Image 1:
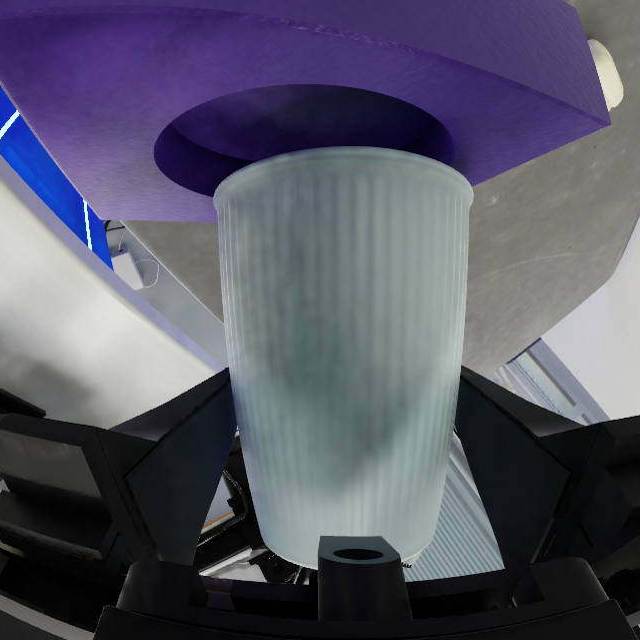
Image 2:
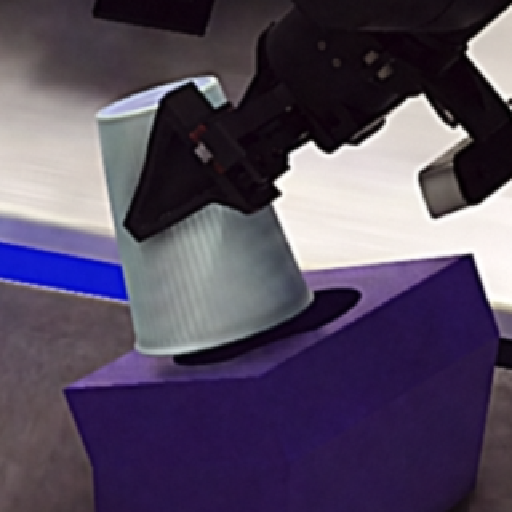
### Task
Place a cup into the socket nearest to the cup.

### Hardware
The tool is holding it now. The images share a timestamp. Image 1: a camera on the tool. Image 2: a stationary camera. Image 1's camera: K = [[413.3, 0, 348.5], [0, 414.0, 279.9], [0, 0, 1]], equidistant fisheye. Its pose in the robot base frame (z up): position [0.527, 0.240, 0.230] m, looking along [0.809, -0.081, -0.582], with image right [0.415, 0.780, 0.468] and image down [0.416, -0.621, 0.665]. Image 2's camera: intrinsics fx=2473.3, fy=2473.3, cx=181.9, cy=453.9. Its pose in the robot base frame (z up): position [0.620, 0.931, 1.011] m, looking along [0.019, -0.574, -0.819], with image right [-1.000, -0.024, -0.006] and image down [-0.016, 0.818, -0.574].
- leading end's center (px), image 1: (342, 203)
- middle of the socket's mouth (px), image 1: (302, 165)
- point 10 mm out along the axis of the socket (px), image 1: (302, 197)
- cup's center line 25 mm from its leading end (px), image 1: (342, 279)
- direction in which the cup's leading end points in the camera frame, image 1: [-0.02, -0.99, 0.15]
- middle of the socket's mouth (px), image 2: (267, 325)
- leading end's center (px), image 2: (225, 323)
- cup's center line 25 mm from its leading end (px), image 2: (210, 270)
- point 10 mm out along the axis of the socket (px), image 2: (260, 305)
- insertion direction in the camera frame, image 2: [0.34, 0.91, 0.25]
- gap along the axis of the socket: 8 mm
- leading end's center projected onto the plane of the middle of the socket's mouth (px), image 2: (232, 340)
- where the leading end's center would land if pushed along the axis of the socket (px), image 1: (341, 179)
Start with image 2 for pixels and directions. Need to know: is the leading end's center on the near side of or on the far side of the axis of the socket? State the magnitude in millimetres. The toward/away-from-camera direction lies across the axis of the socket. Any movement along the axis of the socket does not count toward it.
3 mm to the near side
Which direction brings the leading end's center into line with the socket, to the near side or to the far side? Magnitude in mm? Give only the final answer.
3 mm to the far side
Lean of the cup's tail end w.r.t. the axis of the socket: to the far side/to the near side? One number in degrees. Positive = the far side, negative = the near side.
-1
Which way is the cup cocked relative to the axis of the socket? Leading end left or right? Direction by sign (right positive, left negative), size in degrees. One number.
-3
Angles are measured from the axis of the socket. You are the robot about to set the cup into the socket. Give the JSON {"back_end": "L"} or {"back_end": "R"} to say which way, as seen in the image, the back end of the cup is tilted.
{"back_end": "R"}
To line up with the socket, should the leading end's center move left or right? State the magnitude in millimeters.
17 mm right
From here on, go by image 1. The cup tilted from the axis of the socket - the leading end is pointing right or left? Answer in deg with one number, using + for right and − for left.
1
